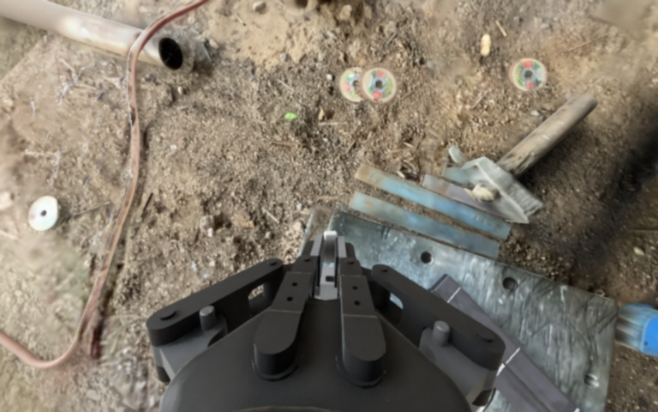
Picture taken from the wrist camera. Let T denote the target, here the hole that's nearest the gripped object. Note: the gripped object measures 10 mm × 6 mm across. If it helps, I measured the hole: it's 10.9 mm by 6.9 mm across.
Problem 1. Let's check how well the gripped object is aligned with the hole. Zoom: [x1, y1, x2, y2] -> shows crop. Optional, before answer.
[260, 230, 370, 340]
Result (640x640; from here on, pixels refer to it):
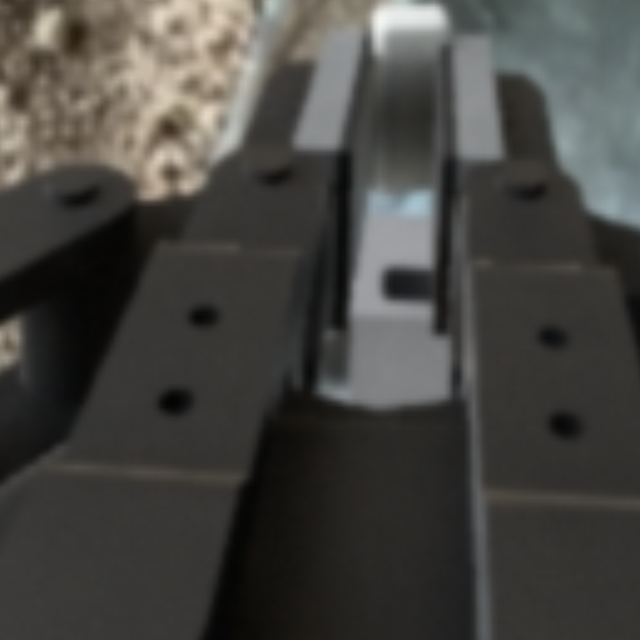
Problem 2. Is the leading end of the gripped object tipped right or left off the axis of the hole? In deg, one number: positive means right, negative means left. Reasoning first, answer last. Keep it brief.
Leading end at (404, 184)
20 mm back along its center line: (409, 64)
If it were straight, that would be at (410, 64)
The difference has a component of 1.0 px left
At about 7.36 px/mm, that's 1.0 / 7.36 = 0.1 mm
Its rear end leans asin(0.1 / 20) = 0° that way
Answer: 0
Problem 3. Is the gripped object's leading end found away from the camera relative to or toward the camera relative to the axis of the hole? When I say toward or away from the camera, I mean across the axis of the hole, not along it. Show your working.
Leading end at (404, 184), hole at (418, 284)
Gap along the axis ≈ 25.7 mm
Pushed straight in, it lands at (397, 322)
Its miss has a component of 38.8 px toward the camera
Scale that way ≈ 4.85 px/mm
Offset = 38.8 / 4.85 = 8.0 mm
Answer: toward
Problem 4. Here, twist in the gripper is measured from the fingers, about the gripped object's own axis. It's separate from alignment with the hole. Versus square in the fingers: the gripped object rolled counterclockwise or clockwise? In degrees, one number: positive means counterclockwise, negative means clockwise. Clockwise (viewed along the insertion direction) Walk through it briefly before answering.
Across its leading end, its midline runs from (370, 187) to (439, 181)
Square in the fingers, that would run from (369, 182) to (439, 186)
So it's rolled about 13° counterclockwise
Answer: 13
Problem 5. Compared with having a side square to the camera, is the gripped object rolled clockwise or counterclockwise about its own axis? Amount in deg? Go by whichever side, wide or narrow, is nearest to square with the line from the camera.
12 degrees counterclockwise
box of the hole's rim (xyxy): [383, 267, 453, 303]
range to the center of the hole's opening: 19.2 cm
